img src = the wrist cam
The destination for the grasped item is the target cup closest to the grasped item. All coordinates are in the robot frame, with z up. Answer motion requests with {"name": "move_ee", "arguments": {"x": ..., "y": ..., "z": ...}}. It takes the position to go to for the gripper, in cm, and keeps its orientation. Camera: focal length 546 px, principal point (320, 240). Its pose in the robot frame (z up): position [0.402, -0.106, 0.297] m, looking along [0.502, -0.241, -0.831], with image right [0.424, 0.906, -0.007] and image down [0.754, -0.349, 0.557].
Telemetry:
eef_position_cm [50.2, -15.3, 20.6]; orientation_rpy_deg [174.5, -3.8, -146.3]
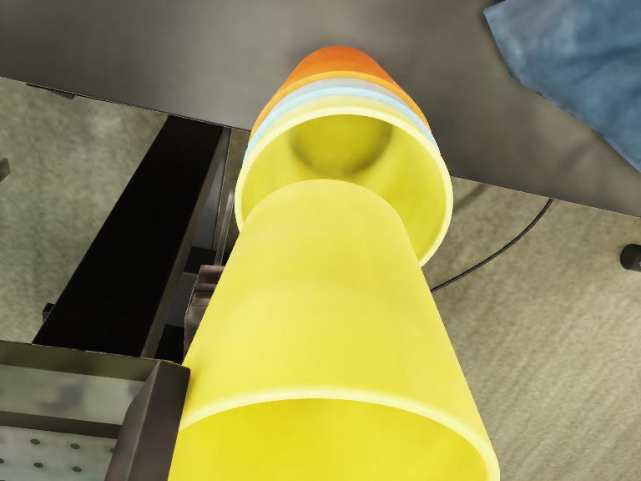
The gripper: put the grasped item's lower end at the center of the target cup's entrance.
{"name": "move_ee", "arguments": {"x": 50.2, "y": -14.5, "z": 19.0}}
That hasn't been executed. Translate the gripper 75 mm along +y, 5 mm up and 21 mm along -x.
{"name": "move_ee", "arguments": {"x": 48.1, "y": -7.8, "z": 21.1}}
